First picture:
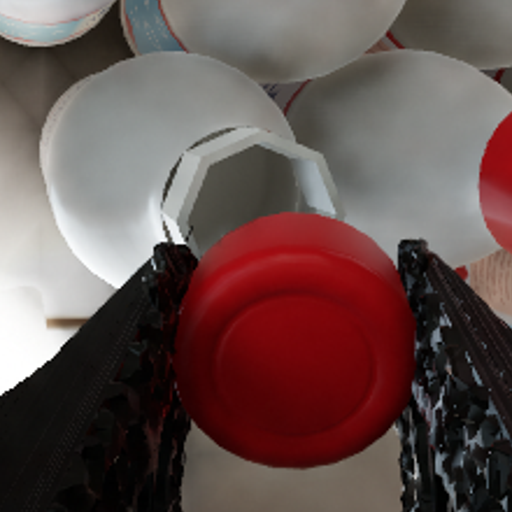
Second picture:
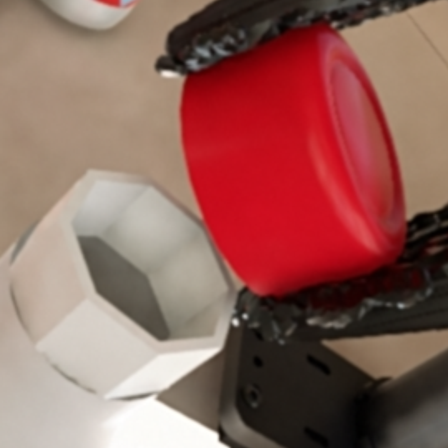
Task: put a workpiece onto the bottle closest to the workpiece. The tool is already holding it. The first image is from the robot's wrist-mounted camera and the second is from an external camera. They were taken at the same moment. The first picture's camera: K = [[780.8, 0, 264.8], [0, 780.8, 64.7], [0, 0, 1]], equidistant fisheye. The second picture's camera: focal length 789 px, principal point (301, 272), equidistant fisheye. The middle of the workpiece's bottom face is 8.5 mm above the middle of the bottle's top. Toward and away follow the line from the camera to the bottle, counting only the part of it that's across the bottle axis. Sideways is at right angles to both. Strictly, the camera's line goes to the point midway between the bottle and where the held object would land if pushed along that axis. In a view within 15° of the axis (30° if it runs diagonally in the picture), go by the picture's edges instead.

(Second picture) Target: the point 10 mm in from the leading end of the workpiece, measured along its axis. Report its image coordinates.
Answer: (328, 150)

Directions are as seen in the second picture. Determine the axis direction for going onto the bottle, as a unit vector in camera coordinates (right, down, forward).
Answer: [-0.70, 0.50, 0.51]

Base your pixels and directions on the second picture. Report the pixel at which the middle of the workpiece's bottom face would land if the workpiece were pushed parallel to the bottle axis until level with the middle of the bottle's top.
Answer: (202, 215)

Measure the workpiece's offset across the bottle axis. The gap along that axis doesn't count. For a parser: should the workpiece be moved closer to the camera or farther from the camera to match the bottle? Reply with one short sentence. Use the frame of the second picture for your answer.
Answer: It should be moved closer to the camera.

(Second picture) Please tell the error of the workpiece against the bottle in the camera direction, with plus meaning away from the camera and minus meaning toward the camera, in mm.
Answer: +12.5 mm

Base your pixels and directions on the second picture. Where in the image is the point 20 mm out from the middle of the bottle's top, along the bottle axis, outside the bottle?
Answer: (281, 149)

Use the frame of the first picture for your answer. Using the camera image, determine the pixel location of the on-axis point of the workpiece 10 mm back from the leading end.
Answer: (295, 354)

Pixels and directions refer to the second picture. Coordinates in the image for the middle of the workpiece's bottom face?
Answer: (249, 175)

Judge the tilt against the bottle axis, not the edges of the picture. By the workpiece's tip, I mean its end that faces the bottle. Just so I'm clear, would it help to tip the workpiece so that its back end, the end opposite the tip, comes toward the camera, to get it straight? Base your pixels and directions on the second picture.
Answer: Yes

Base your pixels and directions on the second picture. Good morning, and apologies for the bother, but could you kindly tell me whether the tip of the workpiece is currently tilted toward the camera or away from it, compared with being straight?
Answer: Toward

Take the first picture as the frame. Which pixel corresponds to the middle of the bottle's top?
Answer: (263, 218)

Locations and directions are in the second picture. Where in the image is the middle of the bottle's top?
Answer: (154, 258)

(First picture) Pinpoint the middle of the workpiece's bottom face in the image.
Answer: (295, 321)

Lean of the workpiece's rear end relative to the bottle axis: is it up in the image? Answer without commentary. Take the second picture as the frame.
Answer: No

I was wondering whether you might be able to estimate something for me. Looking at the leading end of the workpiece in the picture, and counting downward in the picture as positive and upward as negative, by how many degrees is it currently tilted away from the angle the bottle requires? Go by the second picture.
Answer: -21°

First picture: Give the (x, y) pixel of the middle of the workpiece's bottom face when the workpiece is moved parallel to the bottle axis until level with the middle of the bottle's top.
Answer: (274, 306)
